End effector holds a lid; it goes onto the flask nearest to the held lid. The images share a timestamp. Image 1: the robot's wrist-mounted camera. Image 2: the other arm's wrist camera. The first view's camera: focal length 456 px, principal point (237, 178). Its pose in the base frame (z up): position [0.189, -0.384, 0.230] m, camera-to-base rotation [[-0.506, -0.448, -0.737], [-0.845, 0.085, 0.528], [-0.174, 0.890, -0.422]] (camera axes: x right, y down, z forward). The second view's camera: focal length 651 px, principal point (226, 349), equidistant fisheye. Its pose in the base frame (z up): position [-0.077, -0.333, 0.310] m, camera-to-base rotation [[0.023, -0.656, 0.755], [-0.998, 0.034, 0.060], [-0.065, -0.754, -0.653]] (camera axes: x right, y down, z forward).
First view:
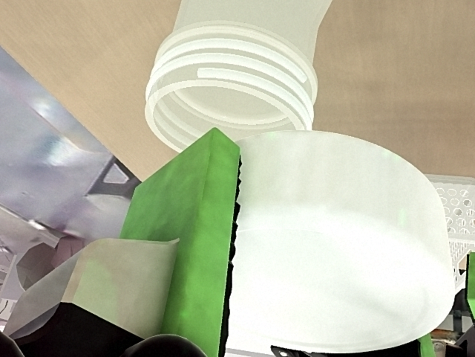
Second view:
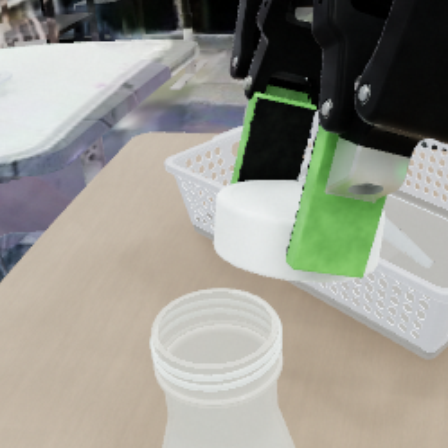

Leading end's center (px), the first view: (307, 220)
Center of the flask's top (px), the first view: (224, 131)
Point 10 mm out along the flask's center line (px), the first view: (217, 162)
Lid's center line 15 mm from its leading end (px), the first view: (301, 282)
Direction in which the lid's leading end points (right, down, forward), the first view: [0.18, -0.75, 0.64]
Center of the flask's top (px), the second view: (215, 325)
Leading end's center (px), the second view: (296, 252)
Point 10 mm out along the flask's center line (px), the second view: (213, 302)
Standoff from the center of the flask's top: 28 mm
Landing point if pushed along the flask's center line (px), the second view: (296, 319)
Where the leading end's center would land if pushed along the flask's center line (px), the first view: (320, 111)

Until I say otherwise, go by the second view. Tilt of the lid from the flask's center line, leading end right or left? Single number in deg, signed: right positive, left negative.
-7

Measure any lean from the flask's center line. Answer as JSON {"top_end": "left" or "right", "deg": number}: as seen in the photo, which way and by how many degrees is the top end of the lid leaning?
{"top_end": "right", "deg": 7}

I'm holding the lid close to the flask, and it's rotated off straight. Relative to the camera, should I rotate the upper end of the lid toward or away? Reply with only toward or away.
toward

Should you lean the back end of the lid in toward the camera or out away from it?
toward

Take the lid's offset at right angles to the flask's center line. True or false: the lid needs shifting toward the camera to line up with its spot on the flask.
True

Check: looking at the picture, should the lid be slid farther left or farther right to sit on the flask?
Farther left

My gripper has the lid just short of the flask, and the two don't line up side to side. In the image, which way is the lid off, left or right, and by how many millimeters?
Right, 29 mm
